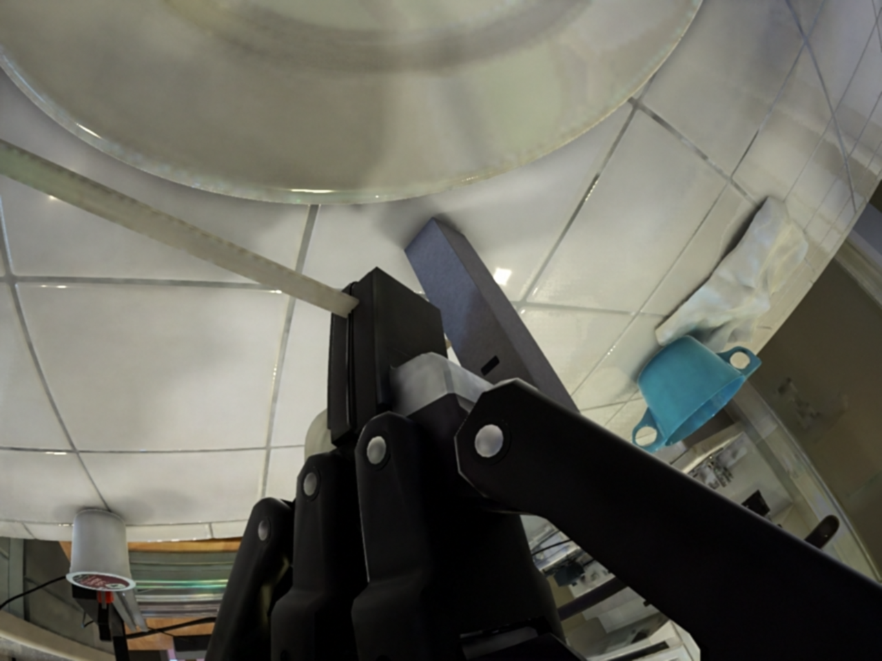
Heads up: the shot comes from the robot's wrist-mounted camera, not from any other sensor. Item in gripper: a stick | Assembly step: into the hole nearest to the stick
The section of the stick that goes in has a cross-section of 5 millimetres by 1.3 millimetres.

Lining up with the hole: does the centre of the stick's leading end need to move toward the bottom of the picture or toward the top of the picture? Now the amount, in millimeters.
down, 1.0 mm
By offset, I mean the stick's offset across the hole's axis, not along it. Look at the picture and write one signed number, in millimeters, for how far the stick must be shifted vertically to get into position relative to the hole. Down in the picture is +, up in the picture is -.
+1.0 mm
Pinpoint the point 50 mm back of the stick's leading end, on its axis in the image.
(281, 280)
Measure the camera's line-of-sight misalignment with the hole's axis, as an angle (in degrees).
39°
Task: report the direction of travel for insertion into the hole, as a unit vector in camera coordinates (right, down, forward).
[0.69, 0.24, 0.68]
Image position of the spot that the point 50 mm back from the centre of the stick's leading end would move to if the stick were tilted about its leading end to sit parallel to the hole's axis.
(267, 291)
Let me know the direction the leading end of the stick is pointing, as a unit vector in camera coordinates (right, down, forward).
[0.61, 0.28, 0.75]
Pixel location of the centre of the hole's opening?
(489, 365)
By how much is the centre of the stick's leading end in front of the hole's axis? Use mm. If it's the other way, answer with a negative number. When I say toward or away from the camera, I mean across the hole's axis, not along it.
-5.8
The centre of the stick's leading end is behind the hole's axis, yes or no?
yes
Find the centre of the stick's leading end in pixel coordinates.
(445, 348)
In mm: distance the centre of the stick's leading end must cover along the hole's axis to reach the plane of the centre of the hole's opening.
12.5 mm
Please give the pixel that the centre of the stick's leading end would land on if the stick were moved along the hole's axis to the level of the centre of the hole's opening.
(475, 357)
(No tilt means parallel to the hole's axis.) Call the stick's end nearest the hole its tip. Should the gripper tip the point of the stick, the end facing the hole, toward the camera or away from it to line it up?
Toward the camera
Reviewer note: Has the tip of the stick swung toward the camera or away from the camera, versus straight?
The tip has swung 6° away from the camera.
